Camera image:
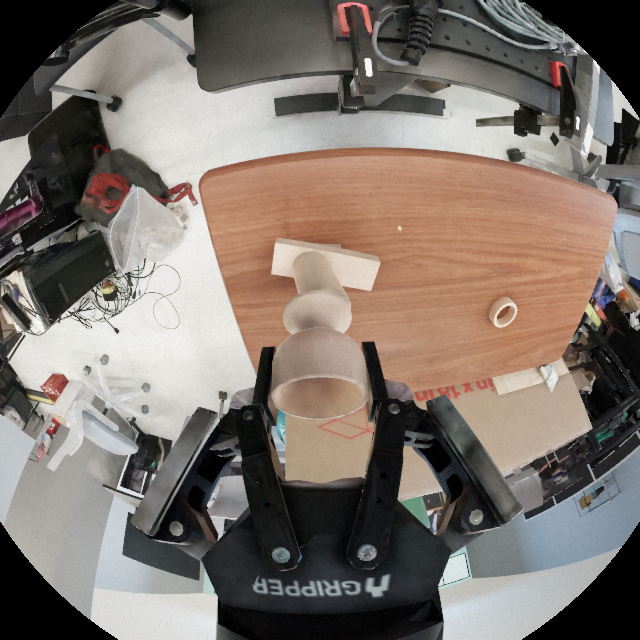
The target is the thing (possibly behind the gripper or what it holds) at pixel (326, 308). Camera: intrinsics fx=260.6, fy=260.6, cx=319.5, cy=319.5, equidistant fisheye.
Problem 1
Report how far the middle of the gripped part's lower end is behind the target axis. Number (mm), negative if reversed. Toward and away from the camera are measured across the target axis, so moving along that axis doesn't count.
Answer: -1.8
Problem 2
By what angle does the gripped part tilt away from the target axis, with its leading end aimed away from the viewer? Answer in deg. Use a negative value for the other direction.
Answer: -9
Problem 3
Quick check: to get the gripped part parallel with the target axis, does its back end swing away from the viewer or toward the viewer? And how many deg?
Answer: Toward, 9°
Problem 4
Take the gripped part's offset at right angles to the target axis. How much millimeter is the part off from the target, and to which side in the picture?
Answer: 6.2 mm to the left
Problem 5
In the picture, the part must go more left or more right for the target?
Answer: More right
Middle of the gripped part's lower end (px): (317, 315)
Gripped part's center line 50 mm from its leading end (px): (319, 387)
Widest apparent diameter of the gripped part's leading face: 67 px
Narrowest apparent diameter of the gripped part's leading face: 48 px
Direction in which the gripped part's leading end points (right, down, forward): [-0.03, -0.71, 0.70]
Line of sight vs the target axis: 34°
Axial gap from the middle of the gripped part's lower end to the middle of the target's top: 9.7 mm
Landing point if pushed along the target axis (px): (316, 306)
